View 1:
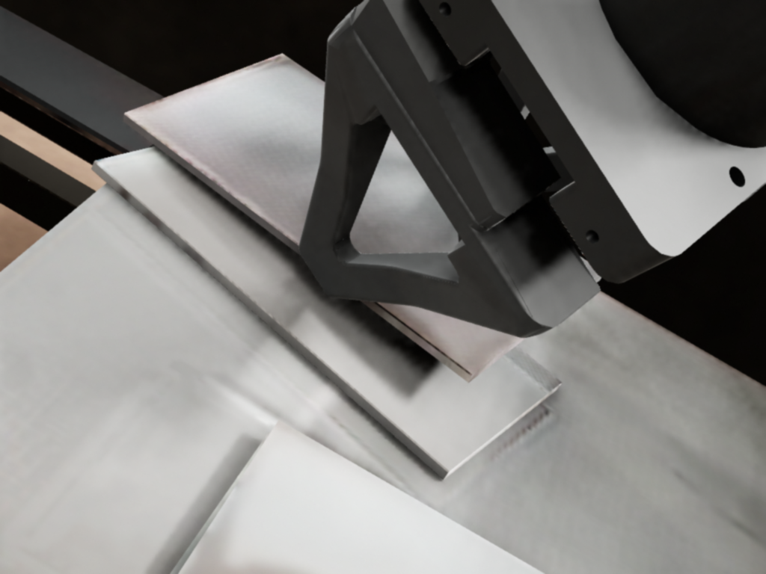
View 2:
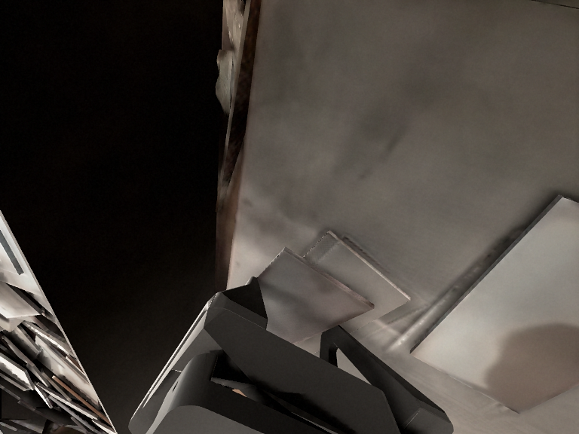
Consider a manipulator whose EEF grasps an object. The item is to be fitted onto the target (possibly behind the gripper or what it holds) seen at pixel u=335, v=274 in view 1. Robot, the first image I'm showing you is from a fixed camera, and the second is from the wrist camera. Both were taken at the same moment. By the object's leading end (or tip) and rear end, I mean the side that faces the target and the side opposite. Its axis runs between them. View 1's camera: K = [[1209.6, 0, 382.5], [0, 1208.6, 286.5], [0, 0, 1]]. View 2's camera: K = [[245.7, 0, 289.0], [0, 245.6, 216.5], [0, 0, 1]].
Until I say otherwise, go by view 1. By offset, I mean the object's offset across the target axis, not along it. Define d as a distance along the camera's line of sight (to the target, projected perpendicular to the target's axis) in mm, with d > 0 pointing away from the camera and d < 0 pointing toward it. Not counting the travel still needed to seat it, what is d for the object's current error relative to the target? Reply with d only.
19
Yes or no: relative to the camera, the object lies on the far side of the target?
Yes
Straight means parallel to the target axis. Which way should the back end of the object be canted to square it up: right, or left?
It should be canted right.
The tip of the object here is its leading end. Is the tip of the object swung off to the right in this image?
Yes.
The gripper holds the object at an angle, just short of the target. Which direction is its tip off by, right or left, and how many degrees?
Right, 9 degrees
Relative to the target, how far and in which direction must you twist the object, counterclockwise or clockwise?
Twist it 2° counterclockwise.
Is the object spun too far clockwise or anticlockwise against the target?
clockwise
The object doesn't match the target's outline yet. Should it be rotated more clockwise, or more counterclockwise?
It should be rotated more counterclockwise.
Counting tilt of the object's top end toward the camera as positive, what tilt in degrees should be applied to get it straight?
-9°
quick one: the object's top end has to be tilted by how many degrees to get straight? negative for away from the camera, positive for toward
-9°
